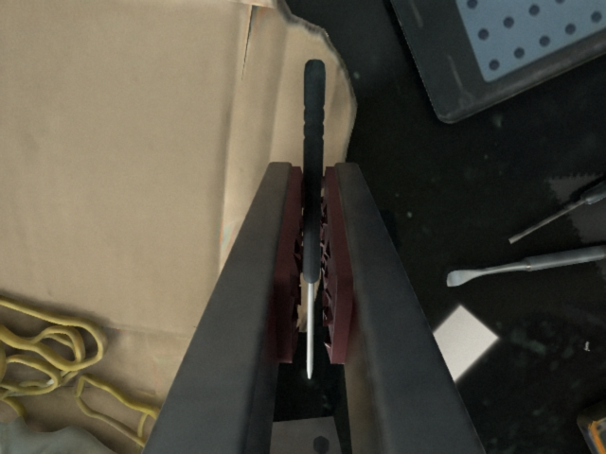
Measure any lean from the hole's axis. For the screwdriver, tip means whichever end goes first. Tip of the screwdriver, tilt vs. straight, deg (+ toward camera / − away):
6°
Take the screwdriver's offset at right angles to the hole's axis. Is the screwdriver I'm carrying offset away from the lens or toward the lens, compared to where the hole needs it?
It's offset away from the lens.
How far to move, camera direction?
4 mm toward the camera.
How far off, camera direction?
4 mm too far from the camera.
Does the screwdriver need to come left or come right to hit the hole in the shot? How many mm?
Right, 6 mm
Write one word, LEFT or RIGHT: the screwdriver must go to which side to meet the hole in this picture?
RIGHT
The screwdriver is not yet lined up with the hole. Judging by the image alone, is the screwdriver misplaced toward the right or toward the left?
Toward the left
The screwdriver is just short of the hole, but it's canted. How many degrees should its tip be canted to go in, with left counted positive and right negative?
+4°
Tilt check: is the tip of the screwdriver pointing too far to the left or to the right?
right
